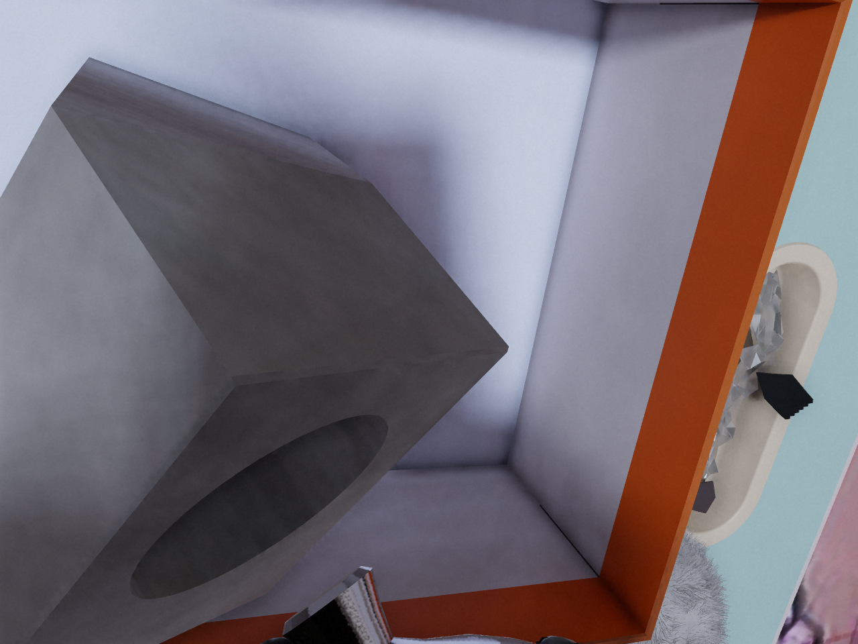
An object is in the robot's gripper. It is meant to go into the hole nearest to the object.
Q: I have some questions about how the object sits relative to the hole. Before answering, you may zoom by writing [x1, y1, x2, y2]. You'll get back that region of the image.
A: [60, 234, 470, 644]
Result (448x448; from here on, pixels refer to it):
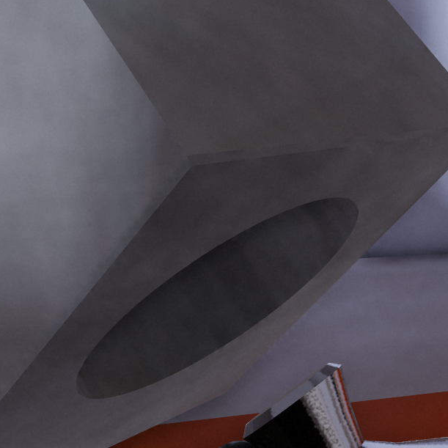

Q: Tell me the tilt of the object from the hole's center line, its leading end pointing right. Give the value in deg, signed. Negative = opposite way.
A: 0
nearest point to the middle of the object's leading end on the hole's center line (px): [287, 390]
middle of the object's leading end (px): [287, 393]

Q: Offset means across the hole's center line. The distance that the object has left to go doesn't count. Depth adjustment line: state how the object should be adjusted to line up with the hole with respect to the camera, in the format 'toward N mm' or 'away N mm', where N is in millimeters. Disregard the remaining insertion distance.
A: toward 2.0 mm

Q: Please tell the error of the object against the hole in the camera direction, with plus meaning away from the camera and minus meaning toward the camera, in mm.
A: +2.0 mm
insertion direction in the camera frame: [-0.59, -0.73, 0.34]
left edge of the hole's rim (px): [84, 397]
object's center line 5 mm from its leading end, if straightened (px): [313, 432]

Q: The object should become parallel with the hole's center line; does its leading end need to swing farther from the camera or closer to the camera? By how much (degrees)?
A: 10 degrees farther

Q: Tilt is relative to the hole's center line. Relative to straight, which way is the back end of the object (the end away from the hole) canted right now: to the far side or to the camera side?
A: Far side
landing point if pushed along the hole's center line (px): [230, 303]
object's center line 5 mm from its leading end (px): [313, 432]
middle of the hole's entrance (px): [228, 299]
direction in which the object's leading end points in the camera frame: [-0.58, -0.80, 0.18]
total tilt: 10 degrees
